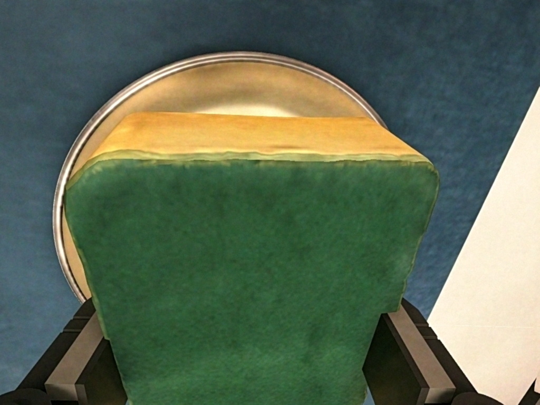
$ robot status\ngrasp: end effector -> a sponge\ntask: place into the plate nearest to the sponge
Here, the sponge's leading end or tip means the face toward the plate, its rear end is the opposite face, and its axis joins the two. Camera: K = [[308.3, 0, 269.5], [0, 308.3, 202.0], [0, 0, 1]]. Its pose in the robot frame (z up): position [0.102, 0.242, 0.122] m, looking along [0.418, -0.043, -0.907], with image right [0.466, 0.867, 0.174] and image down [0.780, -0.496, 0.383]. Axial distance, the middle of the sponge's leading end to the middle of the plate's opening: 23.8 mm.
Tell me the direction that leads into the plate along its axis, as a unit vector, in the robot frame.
[0.00, 0.00, -1.00]

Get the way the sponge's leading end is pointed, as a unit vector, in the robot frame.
[-0.11, 0.05, -0.99]

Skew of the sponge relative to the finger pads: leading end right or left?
left

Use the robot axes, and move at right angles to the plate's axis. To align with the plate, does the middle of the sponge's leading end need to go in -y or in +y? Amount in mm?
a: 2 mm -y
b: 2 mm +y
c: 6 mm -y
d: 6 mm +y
b

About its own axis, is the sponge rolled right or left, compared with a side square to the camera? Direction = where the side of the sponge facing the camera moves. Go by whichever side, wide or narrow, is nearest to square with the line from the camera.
right

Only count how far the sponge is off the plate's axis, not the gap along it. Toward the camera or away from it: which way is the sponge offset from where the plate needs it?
Toward

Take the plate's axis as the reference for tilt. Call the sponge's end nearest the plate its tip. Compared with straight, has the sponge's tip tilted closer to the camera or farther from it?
Closer to the camera.

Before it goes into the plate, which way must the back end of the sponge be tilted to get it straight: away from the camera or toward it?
The back end must be tilted 7° toward the camera.

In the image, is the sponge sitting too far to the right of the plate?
No

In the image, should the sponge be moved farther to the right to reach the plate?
Yes

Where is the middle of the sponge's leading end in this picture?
[249, 280]

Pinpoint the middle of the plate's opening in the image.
[248, 244]

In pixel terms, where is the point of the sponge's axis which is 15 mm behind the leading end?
[255, 316]

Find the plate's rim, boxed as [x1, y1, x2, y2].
[61, 62, 402, 366]

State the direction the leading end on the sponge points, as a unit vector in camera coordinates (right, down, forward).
[-0.18, -0.49, 0.85]

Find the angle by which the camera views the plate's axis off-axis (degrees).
31

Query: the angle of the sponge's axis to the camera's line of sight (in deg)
44

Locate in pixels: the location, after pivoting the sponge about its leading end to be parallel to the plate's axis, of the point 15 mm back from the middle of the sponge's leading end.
[255, 312]

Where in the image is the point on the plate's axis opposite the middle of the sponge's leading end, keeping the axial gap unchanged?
[256, 281]

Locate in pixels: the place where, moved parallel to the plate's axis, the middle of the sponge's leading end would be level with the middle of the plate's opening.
[242, 243]
